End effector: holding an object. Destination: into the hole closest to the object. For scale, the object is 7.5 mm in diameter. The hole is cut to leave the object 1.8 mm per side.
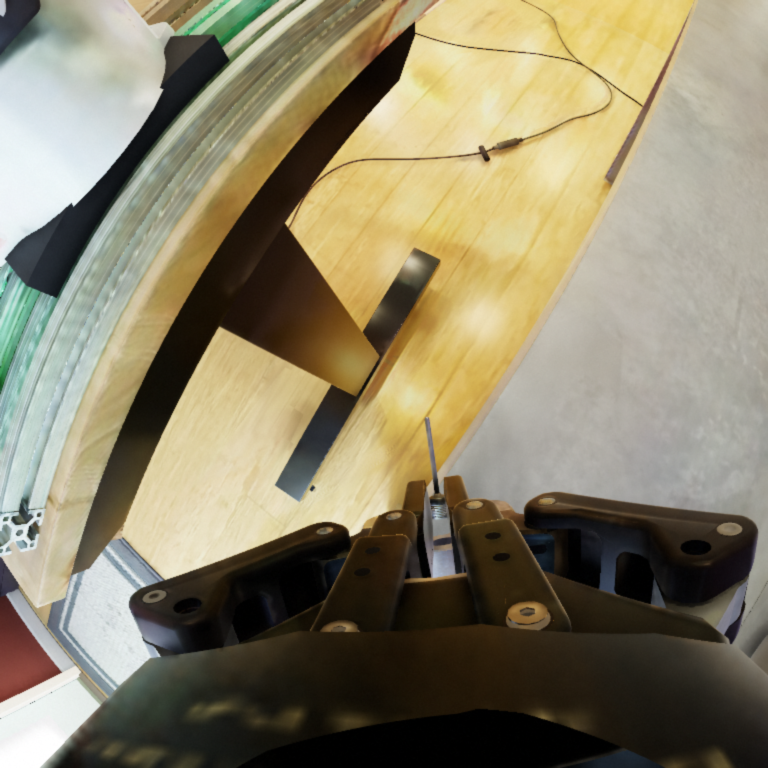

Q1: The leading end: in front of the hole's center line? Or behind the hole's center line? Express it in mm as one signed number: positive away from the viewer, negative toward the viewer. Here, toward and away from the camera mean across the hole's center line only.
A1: -5.4

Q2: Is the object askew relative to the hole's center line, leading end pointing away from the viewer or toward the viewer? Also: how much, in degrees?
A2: Away, 3°

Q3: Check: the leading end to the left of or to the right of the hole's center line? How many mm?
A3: 0.0 mm

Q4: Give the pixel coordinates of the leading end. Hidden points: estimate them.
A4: (440, 517)

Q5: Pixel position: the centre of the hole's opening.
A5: (443, 541)

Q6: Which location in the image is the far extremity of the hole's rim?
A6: (443, 537)

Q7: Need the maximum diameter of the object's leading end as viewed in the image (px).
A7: 20 px

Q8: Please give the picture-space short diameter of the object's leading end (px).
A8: 5 px

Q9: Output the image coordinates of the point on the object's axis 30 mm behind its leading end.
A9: (429, 439)

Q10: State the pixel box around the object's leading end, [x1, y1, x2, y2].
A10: [430, 514, 450, 519]

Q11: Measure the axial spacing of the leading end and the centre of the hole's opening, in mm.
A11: 11.1 mm

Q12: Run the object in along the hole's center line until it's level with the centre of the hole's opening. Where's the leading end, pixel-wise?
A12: (444, 544)

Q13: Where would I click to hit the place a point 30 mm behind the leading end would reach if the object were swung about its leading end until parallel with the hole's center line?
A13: (427, 439)

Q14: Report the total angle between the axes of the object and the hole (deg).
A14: 3°
